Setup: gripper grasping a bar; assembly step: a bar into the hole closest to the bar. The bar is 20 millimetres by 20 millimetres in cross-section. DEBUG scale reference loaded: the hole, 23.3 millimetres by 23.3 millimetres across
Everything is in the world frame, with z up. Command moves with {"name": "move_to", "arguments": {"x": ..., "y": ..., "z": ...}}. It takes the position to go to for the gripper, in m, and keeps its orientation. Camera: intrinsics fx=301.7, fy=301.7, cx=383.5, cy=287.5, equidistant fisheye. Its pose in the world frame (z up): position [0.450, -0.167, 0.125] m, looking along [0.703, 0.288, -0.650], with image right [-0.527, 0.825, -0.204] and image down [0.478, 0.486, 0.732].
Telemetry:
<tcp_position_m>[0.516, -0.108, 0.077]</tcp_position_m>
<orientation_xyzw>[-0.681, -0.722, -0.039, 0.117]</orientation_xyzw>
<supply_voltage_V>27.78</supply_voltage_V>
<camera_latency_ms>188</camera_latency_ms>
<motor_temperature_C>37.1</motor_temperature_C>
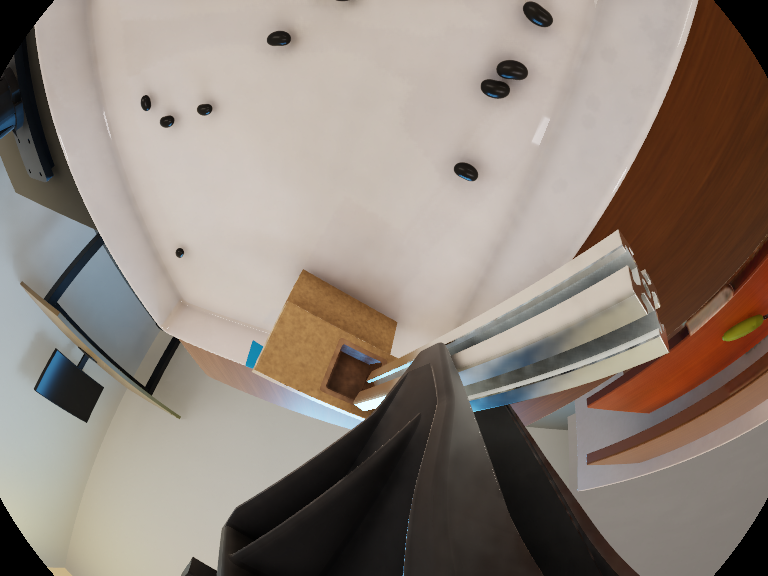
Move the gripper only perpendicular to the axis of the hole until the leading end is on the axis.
{"name": "move_to", "arguments": {"x": 0.515, "y": -0.122, "z": 0.071}}
